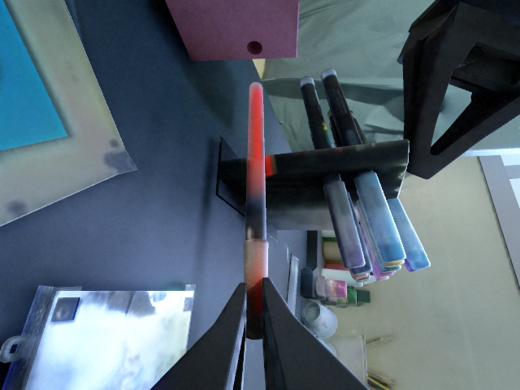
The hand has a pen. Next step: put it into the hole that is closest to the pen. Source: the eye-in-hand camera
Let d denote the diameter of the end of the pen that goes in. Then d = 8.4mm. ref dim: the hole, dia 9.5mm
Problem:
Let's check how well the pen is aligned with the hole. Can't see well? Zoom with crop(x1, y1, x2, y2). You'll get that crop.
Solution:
crop(190, 0, 310, 120)
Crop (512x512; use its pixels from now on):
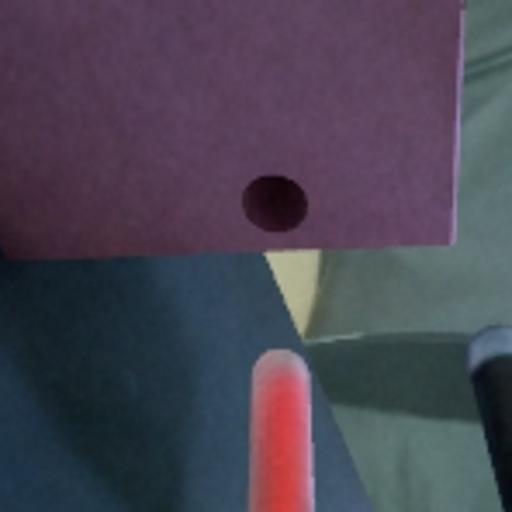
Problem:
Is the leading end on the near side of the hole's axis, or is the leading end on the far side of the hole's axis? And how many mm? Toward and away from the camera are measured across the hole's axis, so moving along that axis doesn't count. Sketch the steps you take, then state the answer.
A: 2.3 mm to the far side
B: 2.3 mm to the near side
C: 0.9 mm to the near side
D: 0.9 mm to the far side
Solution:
Leading end at [280, 364], hole at [274, 204]
Gap along the axis ≈ 25.3 mm
Pushed straight in, it lands at [293, 221]
Its miss has a component of 14.0 px to the far side
Scale that way ≈ 6.07 px/mm
Offset = 14.0 / 6.07 = 2.3 mm
Answer: A
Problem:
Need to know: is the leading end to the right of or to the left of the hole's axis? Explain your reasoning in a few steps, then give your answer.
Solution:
Leading end at [280, 364], hole at [274, 204]
Gap along the axis ≈ 25.3 mm
Pushed straight in, it lands at [293, 221]
Its miss has a component of 20.2 px right
Scale that way ≈ 7.06 px/mm
Offset = 20.2 / 7.06 = 2.9 mm
Answer: Right
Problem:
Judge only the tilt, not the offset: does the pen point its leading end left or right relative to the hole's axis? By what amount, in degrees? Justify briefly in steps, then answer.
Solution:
Leading end at [280, 364]
20 mm back along its center line: [280, 488]
If it were straight, that would be at [269, 489]
The difference has a component of 10.6 px right
At about 7.72 px/mm, that's 10.6 / 7.72 = 1.4 mm
Its rear end leans asin(1.4 / 20) = 4° that way, so its leading end points left
Answer: Left, 4°
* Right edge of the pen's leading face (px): [308, 366]
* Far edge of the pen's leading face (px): [278, 384]
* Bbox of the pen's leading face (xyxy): [253, 343, 308, 384]
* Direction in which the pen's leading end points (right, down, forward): [0.00, -0.95, 0.32]
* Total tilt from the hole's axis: 4°
